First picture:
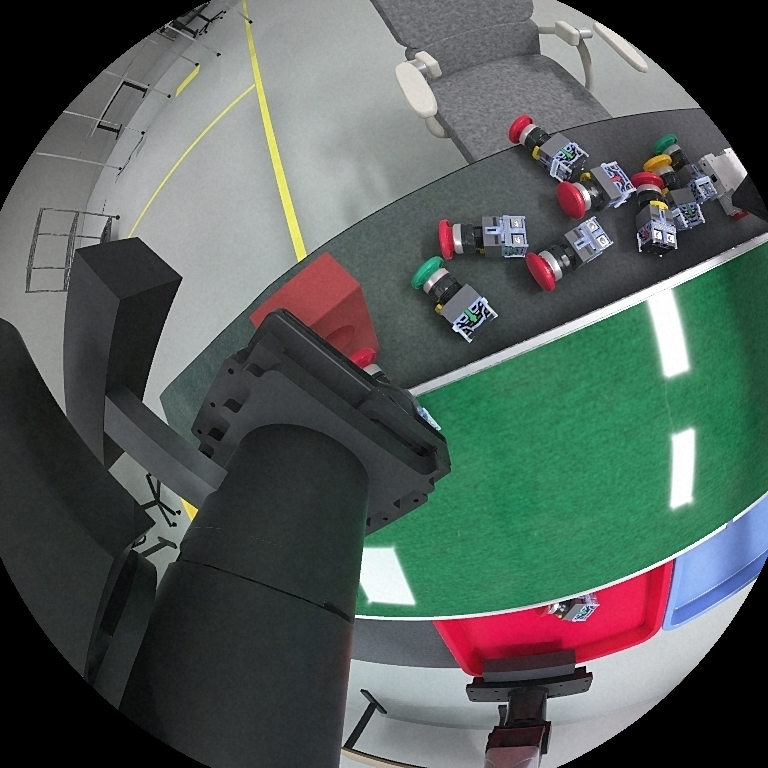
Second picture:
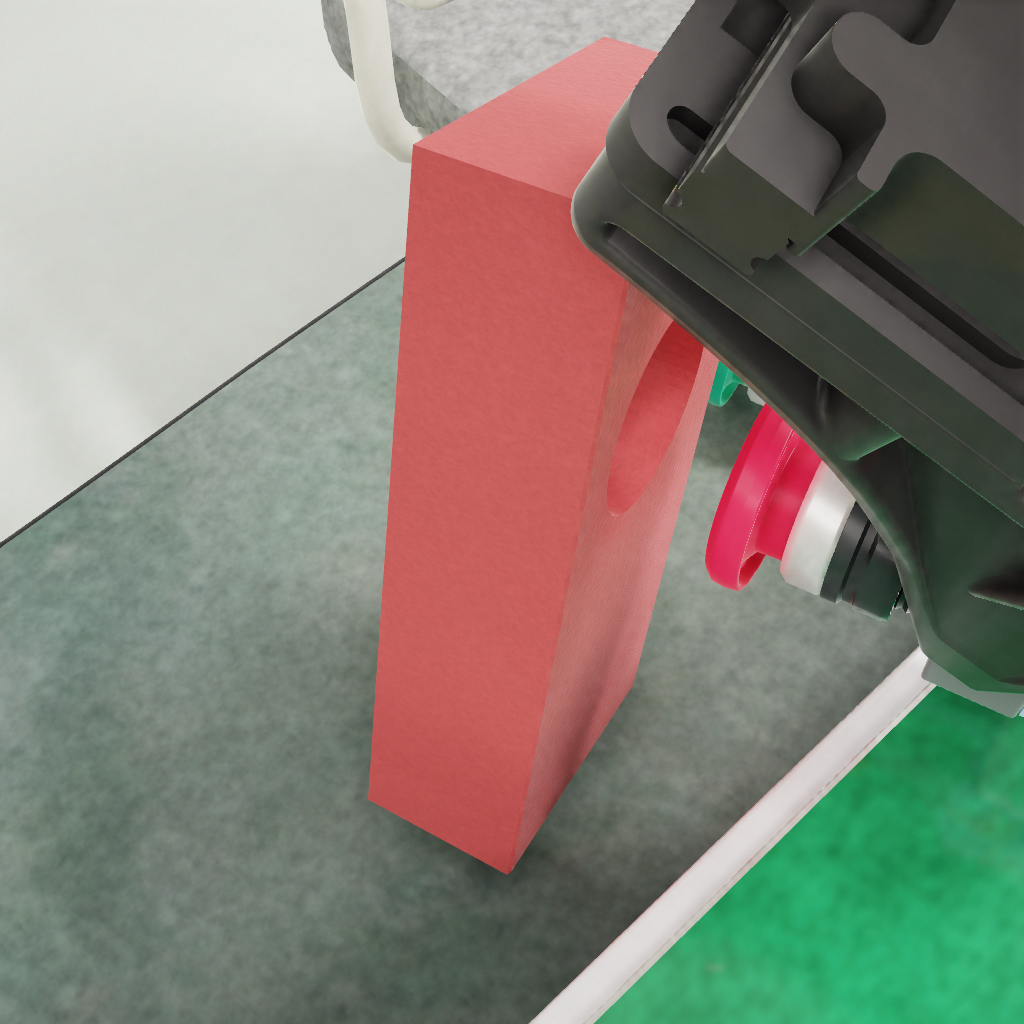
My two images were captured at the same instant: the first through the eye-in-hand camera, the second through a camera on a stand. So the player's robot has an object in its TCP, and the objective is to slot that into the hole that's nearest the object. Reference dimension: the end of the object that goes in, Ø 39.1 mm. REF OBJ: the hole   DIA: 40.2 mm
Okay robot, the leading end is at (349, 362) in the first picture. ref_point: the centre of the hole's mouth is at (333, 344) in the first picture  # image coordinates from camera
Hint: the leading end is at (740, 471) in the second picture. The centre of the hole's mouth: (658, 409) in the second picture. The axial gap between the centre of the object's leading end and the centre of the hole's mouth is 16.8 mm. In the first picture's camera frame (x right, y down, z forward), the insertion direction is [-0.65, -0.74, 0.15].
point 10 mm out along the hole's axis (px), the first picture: (341, 354)
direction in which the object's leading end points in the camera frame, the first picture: [-0.64, -0.75, 0.16]
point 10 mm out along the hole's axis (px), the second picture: (711, 430)
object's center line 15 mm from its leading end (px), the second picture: (822, 504)
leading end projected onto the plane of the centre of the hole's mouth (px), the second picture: (652, 436)
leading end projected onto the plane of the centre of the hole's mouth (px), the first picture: (335, 346)

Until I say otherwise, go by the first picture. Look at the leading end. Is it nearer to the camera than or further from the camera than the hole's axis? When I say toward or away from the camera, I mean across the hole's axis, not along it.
further

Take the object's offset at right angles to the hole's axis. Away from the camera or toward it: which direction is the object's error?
Away from the camera.

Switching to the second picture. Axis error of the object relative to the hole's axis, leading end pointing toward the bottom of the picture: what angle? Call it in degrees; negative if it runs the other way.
-0.3
